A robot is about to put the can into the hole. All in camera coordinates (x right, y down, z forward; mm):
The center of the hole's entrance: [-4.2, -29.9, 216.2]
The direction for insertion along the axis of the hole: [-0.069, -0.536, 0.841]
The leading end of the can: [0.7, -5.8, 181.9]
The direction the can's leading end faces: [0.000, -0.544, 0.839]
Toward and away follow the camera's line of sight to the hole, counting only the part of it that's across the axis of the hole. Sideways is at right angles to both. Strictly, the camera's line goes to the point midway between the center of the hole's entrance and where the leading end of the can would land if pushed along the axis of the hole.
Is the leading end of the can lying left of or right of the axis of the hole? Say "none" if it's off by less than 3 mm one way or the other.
none
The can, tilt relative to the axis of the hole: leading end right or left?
right
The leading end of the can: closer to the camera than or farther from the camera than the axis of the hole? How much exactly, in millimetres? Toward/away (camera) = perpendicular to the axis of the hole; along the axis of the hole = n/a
farther, 2.1 mm
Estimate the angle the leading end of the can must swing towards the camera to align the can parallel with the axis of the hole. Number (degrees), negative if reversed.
0
